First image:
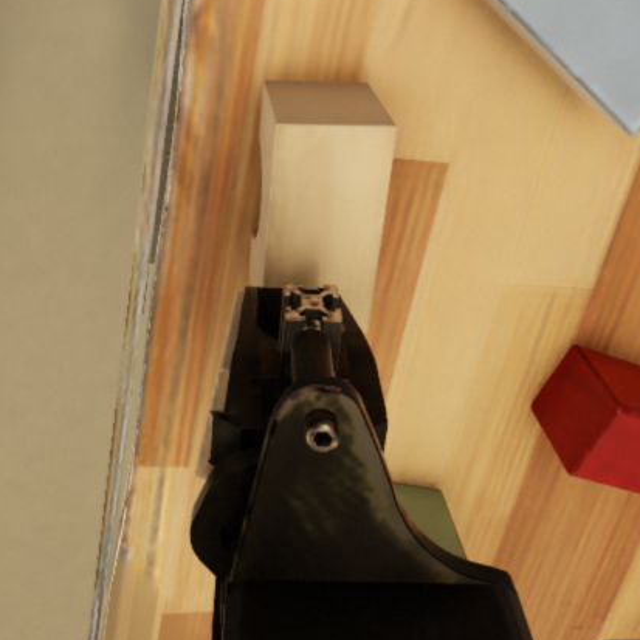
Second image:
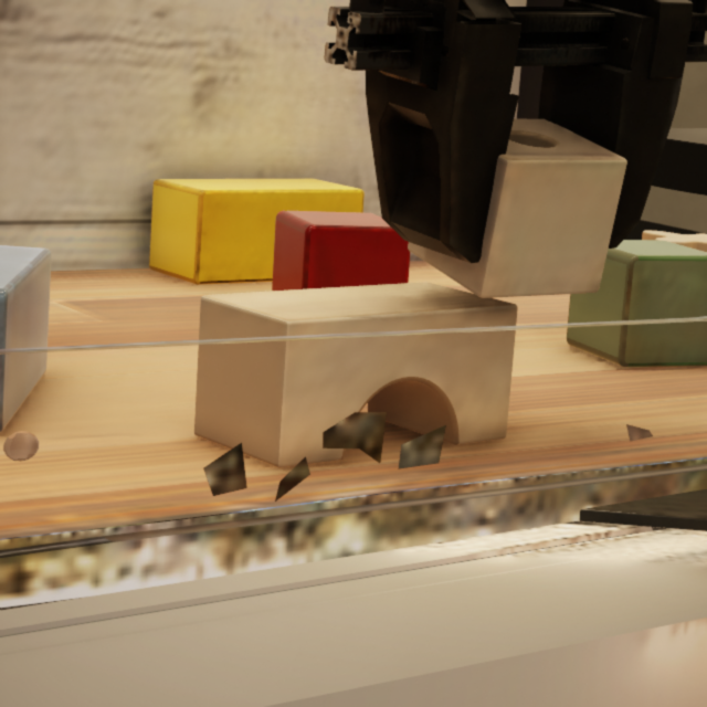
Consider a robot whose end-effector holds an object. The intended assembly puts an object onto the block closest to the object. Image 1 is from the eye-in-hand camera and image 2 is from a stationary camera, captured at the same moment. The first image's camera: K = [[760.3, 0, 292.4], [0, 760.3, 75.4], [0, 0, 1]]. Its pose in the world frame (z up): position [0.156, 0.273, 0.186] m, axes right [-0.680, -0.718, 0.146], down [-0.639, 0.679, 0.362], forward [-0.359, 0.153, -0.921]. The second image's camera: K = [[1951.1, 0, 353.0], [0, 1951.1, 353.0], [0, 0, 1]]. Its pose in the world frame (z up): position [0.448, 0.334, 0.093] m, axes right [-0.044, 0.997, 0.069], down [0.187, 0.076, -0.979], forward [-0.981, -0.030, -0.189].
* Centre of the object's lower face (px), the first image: (281, 351)
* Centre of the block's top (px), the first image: (325, 237)
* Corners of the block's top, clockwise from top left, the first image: (275, 124), (399, 125), (368, 335), (257, 339)
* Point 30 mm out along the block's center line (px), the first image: (351, 316)
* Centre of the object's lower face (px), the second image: (502, 271)
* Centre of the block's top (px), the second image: (363, 299)
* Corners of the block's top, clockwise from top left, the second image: (198, 294), (427, 281), (521, 304), (287, 320)
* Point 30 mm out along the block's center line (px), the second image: (373, 151)
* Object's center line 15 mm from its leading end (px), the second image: (515, 203)
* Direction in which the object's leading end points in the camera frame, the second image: [-0.15, 0.92, 0.35]
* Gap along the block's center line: 6 mm
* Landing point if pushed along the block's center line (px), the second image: (499, 300)
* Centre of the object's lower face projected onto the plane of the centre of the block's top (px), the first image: (278, 334)
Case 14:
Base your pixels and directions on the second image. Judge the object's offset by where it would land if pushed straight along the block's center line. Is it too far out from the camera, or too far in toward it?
Too far out from the camera, 13 mm.
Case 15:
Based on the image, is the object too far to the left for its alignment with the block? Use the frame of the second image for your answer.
No
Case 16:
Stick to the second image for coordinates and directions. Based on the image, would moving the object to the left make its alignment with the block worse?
No
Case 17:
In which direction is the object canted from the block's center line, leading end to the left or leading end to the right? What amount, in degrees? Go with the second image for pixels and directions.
5° left
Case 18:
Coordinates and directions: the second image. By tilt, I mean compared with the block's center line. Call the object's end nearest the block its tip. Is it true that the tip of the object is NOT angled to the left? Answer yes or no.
no
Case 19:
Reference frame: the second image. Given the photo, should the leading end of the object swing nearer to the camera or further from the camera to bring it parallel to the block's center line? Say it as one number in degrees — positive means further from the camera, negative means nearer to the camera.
-10
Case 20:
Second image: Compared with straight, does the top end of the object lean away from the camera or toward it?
toward
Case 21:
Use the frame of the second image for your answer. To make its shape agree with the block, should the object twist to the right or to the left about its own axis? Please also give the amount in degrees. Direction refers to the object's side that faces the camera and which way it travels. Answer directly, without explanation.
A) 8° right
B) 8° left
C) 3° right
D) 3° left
A
